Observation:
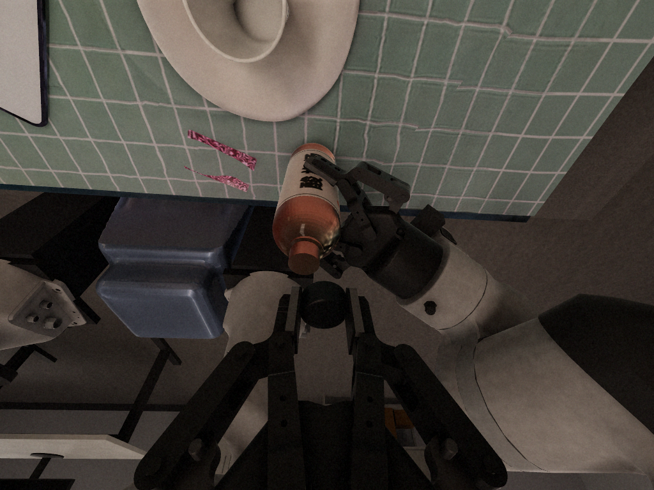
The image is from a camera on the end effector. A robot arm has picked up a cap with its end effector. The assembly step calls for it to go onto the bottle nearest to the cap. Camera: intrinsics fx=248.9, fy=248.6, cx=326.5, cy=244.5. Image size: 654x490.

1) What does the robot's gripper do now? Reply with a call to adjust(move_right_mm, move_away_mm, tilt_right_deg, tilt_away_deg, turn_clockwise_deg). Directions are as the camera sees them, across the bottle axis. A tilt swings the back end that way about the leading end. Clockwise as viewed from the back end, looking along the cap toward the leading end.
adjust(-15.9, 1.5, 0, 7, 0)
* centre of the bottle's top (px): (303, 264)
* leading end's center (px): (323, 296)
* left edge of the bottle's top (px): (287, 263)
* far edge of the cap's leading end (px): (322, 311)
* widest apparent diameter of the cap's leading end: 44 px
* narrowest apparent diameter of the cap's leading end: 31 px
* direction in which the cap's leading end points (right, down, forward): [-0.01, -0.58, 0.82]
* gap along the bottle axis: 31 mm
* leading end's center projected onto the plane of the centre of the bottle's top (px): (324, 264)
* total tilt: 7 degrees
